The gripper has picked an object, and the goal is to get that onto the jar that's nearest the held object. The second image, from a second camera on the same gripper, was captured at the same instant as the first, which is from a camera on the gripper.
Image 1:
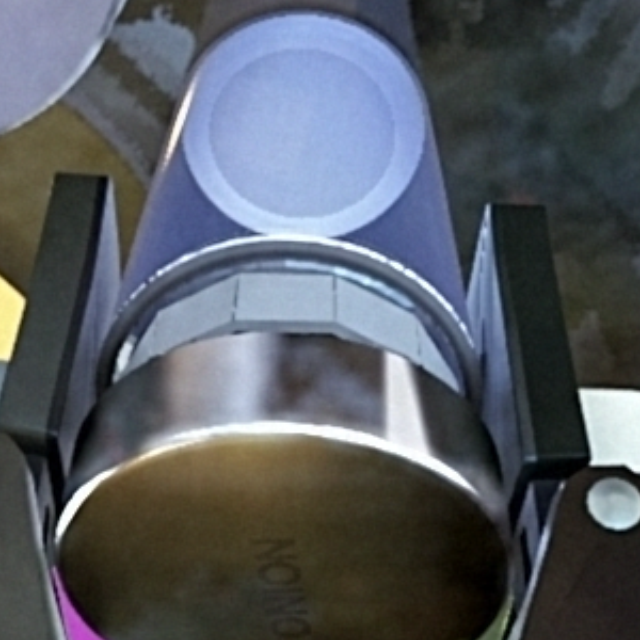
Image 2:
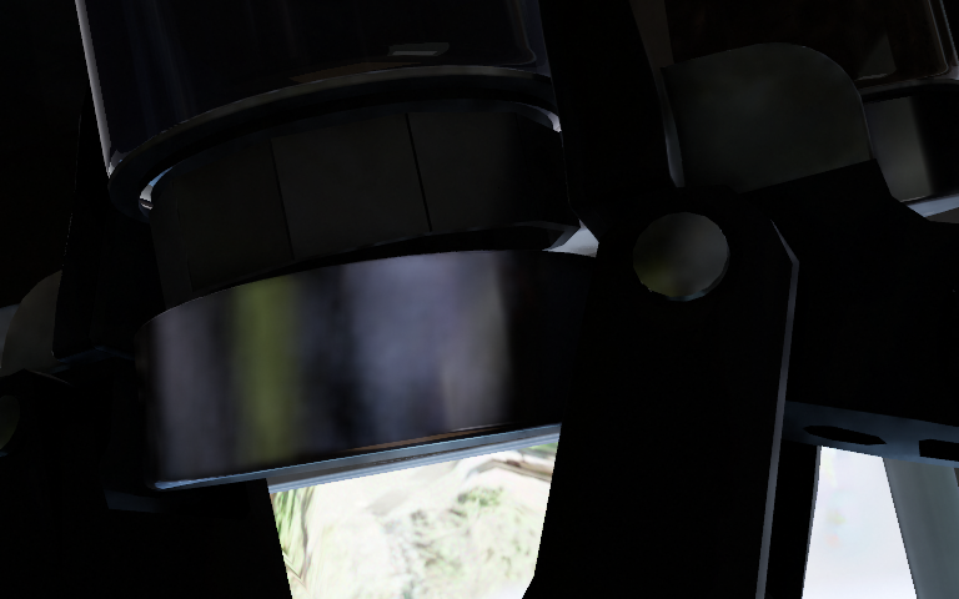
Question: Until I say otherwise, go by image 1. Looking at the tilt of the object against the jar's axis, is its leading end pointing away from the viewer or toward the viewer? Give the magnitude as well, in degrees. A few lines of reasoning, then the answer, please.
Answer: If it were straight, the object would be seen about 41° from end-on
It's seen about 48° from end-on
Its back end leans 48 - 41 = 7° away from the viewer, so its leading end points toward the viewer
=> Toward, 7°

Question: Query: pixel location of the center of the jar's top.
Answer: (286, 466)

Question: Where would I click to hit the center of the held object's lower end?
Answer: (286, 490)

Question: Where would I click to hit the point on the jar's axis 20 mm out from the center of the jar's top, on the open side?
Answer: (280, 603)

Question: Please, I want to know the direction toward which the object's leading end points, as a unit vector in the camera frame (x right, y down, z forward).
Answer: [-0.03, -0.45, 0.89]

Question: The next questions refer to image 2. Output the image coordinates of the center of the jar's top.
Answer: (381, 276)

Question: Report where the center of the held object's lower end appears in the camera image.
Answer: (388, 317)

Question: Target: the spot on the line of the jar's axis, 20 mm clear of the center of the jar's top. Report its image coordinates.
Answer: (425, 490)

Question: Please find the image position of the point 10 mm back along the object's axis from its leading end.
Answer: (403, 425)

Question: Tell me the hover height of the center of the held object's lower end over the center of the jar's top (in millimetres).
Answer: 3.9 mm

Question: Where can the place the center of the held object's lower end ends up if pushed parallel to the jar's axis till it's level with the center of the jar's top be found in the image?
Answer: (380, 276)

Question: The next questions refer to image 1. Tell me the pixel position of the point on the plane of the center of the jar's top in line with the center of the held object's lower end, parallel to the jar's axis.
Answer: (287, 466)

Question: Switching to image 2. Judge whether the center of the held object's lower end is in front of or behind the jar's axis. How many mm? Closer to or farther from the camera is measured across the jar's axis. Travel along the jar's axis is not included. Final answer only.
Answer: 0.0 mm

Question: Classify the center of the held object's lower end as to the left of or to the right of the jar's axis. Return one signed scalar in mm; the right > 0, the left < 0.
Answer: -0.1
